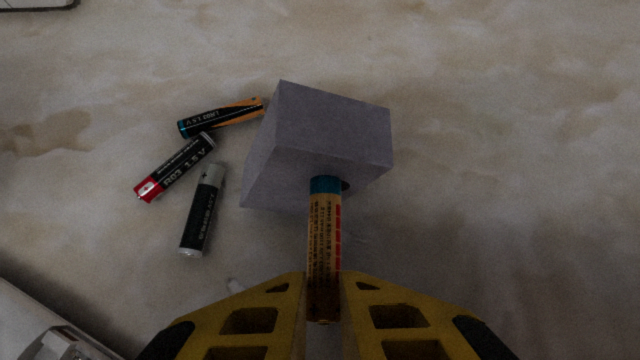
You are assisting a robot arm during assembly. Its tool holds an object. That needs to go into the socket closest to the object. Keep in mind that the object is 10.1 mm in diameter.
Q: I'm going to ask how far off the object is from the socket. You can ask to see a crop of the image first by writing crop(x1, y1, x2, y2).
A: crop(250, 140, 420, 310)
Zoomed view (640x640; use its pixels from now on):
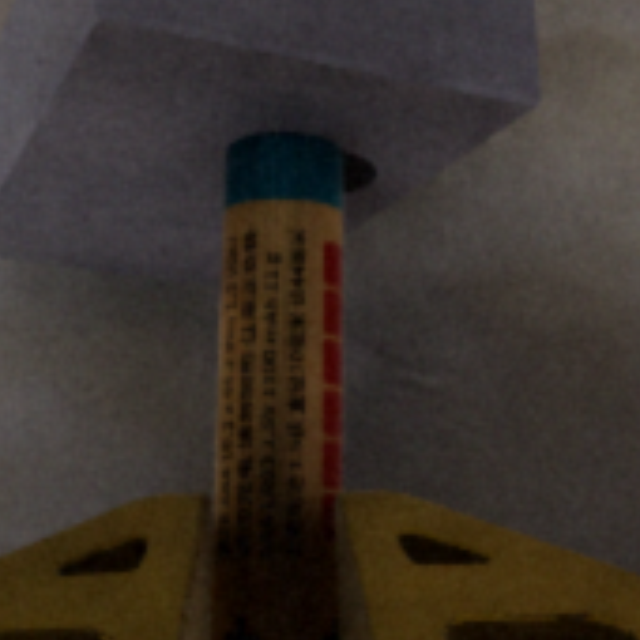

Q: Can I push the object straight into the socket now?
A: Not yet. Swing the object's tail end 4.7° towards the camera, pivoting on its leading end. Shift the object 2.4 mm right and 9.0 mm away from the camera. Then slide it straight in.
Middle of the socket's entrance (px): [311, 173]
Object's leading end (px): [284, 143]
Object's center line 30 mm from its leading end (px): [278, 509]
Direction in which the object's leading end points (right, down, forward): [0.02, -0.95, 0.30]

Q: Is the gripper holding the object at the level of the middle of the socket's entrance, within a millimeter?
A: Yes
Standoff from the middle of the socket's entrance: 0.8 mm
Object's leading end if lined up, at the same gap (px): [311, 182]
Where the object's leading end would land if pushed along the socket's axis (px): [284, 134]
